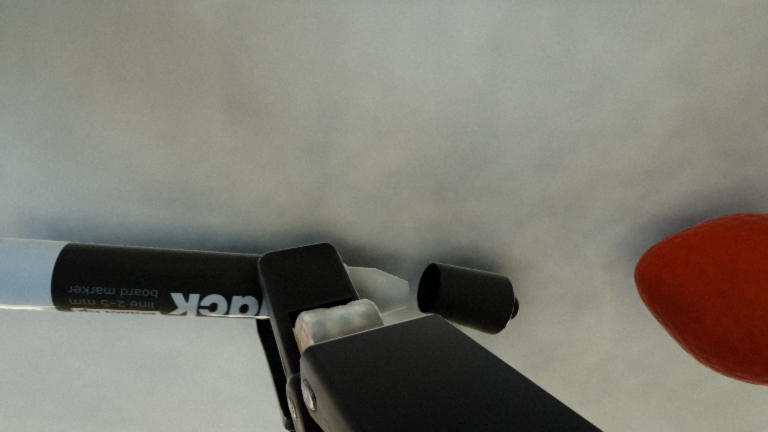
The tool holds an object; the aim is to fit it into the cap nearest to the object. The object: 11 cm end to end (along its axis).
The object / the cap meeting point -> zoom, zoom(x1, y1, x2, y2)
zoom(340, 220, 480, 360)
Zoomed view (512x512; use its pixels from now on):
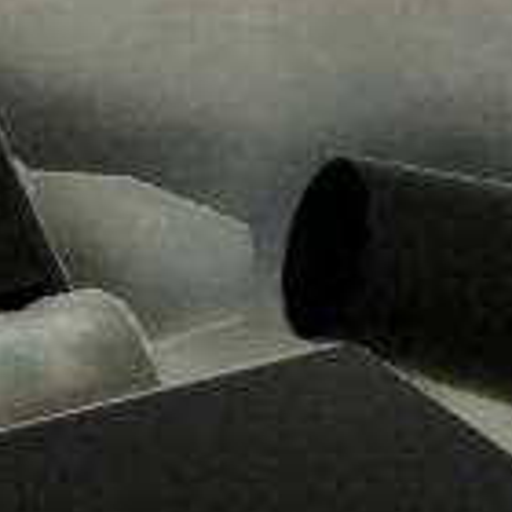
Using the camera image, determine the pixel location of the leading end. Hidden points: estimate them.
(240, 271)
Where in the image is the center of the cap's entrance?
(324, 248)
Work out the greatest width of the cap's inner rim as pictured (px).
183 px
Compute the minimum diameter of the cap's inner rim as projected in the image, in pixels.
78 px
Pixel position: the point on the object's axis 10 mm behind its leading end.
(122, 265)
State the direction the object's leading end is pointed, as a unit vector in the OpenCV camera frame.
[0.97, 0.09, 0.22]
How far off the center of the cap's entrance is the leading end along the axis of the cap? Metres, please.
0.0043 m
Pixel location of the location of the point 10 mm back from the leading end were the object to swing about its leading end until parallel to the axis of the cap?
(129, 245)
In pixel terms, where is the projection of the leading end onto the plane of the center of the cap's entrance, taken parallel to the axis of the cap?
(286, 282)
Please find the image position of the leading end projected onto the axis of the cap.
(276, 236)
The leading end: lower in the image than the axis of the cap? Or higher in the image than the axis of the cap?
Lower
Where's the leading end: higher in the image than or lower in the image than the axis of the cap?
Lower
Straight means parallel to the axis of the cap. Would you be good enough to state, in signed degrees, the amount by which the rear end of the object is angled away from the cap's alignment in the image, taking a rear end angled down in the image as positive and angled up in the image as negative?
+10°
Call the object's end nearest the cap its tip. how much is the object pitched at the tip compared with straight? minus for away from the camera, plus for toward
+6°
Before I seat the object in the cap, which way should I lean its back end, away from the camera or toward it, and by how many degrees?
Toward the camera, by 6 degrees.
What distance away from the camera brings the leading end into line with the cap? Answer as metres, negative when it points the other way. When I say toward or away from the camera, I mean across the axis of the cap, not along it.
-0.0057
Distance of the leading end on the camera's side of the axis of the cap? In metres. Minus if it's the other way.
-0.0057
